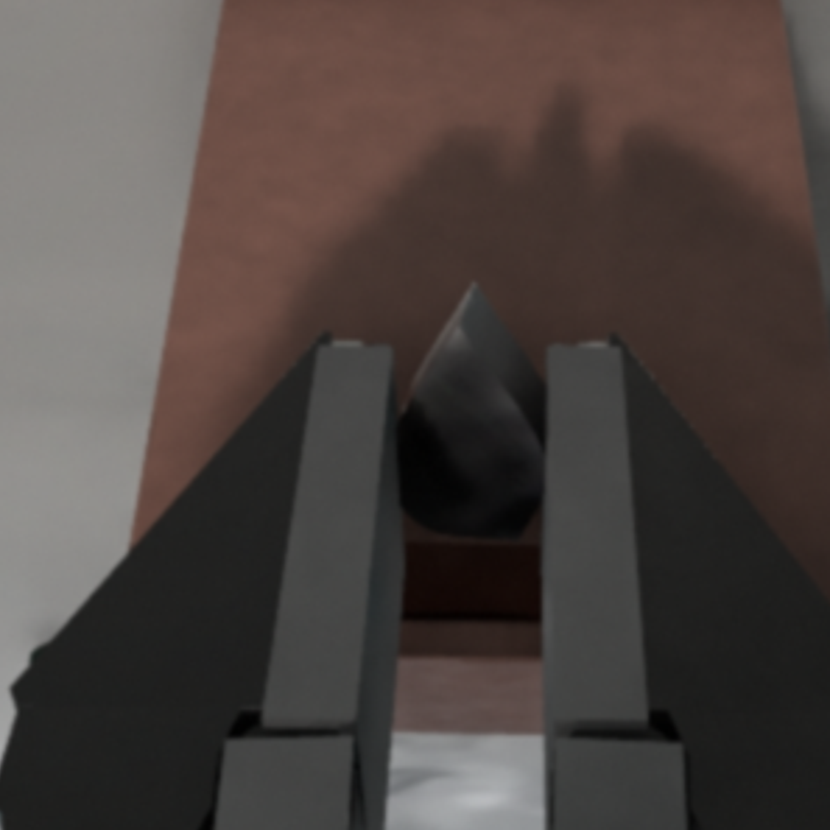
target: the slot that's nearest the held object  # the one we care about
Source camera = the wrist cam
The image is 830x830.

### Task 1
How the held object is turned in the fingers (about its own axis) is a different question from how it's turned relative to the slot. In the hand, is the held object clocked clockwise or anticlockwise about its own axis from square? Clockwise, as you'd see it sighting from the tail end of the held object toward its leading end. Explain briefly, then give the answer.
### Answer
Across its leading end, its midline runs from [417, 506] to [525, 525]
Square in the fingers, that would run from [415, 514] to [526, 517]
So it's rolled about 11° clockwise
Answer: Clockwise

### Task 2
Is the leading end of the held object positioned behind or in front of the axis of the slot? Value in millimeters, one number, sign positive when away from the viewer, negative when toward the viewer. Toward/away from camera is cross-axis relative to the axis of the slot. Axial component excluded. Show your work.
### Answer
Leading end at [471, 516], slot at [466, 581]
Gap along the axis ≈ 12.0 mm
Pushed straight in, it lands at [470, 577]
Its miss has a component of 3.9 px away from the viewer
Scale that way ≈ 9.42 px/mm
Offset = 3.9 / 9.42 = 0.4 mm
Answer: 0.4

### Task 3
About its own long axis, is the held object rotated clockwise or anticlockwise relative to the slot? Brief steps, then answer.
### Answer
Across its leading end, its midline runs from [417, 506] to [525, 525]
Matched to the slot, that would run from [415, 515] to [526, 517]
So it's rolled about 12° clockwise
Answer: Clockwise

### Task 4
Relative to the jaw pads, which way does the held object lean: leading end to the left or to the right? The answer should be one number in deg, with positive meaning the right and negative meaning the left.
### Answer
-1

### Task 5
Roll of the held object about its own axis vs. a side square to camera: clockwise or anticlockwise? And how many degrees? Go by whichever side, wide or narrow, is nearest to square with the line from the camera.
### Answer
Clockwise, 12 degrees

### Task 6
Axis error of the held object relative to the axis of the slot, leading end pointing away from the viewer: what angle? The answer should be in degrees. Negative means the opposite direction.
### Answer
-12

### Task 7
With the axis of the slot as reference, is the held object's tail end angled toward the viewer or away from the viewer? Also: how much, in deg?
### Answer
Away, 12 degrees
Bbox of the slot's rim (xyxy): [375, 541, 553, 622]
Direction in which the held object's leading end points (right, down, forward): [-0.03, 0.76, 0.65]
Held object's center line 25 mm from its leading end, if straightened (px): [473, 357]
